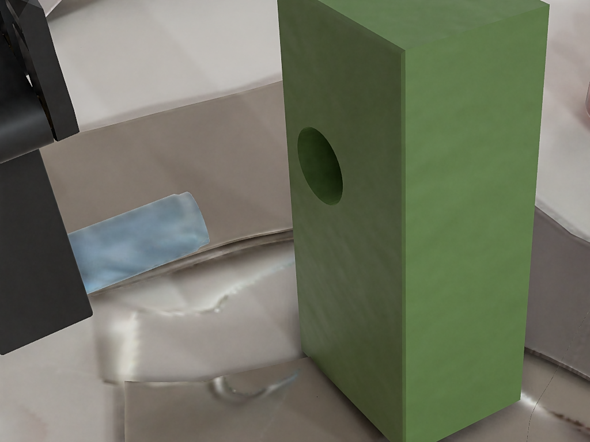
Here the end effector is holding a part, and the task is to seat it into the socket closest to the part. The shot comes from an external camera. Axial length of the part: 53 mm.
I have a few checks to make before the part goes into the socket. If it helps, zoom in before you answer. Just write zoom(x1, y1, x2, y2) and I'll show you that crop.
zoom(40, 50, 390, 400)
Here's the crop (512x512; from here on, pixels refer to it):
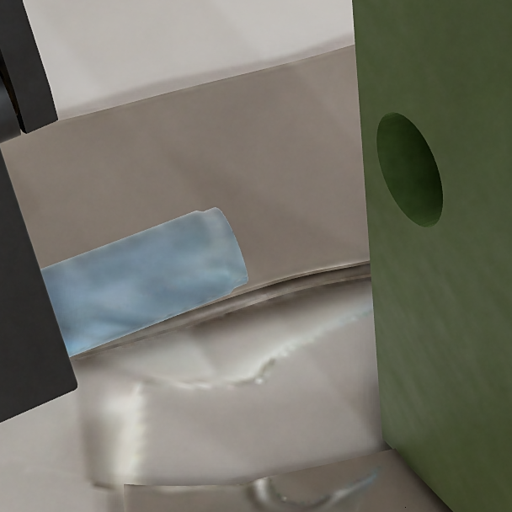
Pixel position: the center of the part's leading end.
(233, 244)
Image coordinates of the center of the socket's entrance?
(408, 170)
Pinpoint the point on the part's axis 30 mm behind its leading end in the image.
(67, 309)
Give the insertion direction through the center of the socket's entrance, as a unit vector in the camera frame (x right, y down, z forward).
[0.86, -0.32, 0.40]
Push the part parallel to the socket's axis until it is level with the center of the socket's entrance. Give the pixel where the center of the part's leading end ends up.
(398, 184)
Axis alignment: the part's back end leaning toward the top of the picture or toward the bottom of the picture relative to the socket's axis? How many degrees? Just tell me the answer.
down, 1.4 degrees
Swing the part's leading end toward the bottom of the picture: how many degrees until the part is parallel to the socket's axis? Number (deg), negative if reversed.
1.4
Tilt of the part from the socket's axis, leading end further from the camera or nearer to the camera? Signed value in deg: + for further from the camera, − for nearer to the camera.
-7.1
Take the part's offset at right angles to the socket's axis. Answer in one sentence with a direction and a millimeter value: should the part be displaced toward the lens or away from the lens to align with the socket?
It should be displaced 5.9 mm toward the lens.
